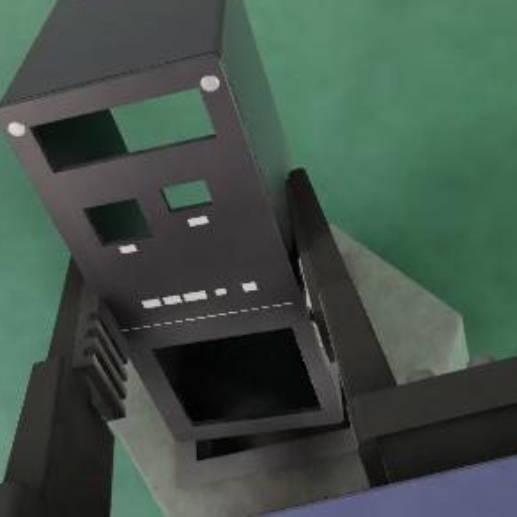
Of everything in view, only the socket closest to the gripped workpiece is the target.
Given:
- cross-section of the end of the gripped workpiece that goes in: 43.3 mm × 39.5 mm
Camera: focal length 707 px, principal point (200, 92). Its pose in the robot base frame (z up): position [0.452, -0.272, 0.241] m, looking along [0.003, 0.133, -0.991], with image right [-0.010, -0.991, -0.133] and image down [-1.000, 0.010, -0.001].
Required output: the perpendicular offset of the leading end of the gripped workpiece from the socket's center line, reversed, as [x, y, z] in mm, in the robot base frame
[1.3, -2.4, -1.0]

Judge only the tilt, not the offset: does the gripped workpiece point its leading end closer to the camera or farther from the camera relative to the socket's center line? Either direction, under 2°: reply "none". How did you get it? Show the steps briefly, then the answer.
Leading end at (257, 352)
50 mm back along its center line: (197, 206)
If it were straight, that would be at (197, 209)
The difference has a component of 2.5 px farther from the camera
At about 2.93 px/mm, that's 2.5 / 2.93 = 0.9 mm
Its rear end leans asin(0.9 / 50) = 1° that way, so its leading end points closer to the camera
Final answer: none

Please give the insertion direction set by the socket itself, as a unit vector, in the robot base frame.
[-0.81, -0.22, -0.54]

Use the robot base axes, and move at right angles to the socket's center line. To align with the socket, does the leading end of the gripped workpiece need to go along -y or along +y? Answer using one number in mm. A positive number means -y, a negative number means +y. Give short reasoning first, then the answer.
Move right ≈ 2.9 mm, along [0.37, -0.91, -0.18]
Move farther from the camera ≈ 0.6 mm, along [0.46, 0.35, -0.82]
y: 2.9 × -0.91 + 0.6 × 0.35 = -2.4 mm
Final answer: 2.4

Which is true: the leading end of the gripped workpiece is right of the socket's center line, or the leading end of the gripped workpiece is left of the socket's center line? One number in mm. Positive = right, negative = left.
-2.9

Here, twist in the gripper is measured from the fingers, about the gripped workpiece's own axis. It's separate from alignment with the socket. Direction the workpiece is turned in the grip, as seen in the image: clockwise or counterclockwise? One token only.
clockwise

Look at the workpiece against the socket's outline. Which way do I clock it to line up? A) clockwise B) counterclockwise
B

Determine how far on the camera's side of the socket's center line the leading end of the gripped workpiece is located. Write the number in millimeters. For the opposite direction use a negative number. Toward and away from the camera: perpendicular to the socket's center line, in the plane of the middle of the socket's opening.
0.6
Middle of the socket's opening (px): (272, 357)
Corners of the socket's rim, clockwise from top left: (191, 306), (335, 271), (375, 422), (196, 461)
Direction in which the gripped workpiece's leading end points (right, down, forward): [0.30, 0.82, 0.49]
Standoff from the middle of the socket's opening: 4.5 mm
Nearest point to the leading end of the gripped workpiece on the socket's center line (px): (267, 346)
